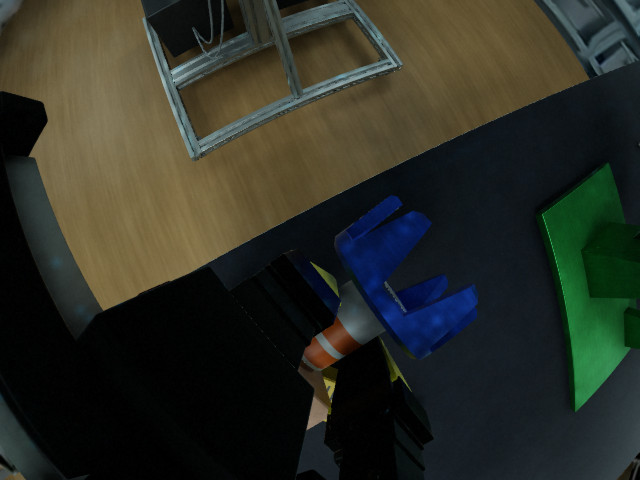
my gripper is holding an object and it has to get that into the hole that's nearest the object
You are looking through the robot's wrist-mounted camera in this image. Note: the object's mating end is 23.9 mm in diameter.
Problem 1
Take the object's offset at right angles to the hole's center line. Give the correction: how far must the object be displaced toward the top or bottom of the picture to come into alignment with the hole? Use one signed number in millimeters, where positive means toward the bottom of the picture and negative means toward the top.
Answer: -3.4 mm
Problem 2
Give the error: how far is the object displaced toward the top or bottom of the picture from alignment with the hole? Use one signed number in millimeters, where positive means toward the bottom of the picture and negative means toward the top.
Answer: +3.4 mm
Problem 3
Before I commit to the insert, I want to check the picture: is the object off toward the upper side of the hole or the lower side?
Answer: It's off toward the lower side in the picture.
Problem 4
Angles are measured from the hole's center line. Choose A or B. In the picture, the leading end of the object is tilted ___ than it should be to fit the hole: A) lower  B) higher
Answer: B
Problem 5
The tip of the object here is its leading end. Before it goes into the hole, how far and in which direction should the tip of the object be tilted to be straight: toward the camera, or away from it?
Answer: 10° toward the camera
